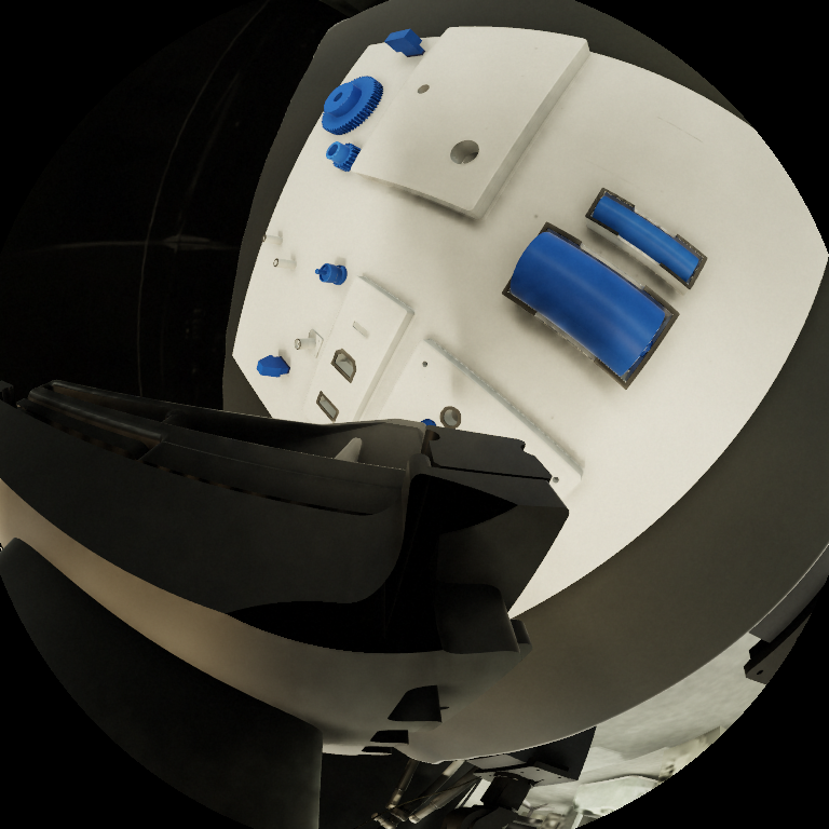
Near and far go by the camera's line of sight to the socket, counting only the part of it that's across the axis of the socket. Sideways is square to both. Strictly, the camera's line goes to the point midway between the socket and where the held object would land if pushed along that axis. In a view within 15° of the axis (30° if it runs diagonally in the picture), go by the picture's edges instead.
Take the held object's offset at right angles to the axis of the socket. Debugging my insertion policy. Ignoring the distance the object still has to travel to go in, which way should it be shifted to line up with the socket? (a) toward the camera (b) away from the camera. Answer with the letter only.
b

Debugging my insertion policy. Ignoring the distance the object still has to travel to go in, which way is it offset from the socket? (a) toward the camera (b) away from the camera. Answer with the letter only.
a
